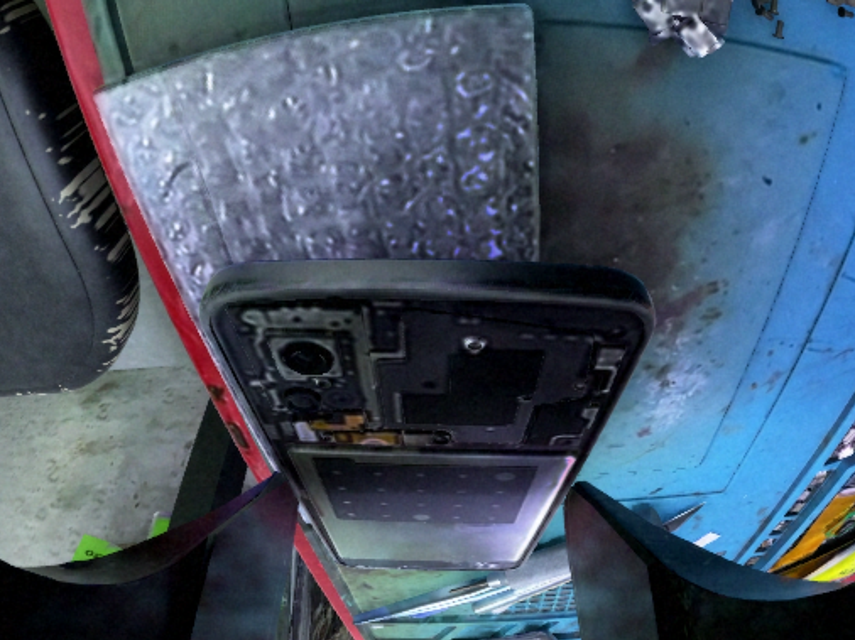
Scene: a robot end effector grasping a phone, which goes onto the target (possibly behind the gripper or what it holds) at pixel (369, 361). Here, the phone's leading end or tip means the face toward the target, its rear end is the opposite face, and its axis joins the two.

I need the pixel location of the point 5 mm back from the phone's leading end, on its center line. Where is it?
[428, 490]
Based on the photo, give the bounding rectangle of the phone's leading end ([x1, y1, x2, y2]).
[194, 259, 661, 553]
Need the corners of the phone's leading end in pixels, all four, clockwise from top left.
[194, 259], [661, 266], [520, 553], [339, 550]
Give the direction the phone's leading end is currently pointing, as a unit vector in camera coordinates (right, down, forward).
[0.02, -0.86, 0.51]
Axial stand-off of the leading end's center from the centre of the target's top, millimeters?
20.8 mm
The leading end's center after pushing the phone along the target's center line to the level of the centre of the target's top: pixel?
[429, 414]
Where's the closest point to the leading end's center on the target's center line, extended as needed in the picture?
[362, 422]
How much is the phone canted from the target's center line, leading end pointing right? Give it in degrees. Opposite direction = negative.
-0.4
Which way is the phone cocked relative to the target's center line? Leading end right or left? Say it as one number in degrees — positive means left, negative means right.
0.4
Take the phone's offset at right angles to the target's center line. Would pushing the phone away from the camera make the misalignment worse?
Yes
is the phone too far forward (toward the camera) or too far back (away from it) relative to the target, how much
too far back, 20.2 mm
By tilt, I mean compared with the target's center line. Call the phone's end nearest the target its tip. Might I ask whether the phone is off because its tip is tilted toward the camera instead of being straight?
Yes
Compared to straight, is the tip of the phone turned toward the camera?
Yes
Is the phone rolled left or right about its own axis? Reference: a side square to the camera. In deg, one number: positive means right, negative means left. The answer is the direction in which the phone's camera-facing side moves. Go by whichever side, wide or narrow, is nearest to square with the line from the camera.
-0.9
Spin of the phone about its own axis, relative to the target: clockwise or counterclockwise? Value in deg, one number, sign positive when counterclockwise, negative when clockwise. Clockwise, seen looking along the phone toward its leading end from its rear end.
-7.1
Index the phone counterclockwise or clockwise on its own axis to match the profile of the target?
counterclockwise
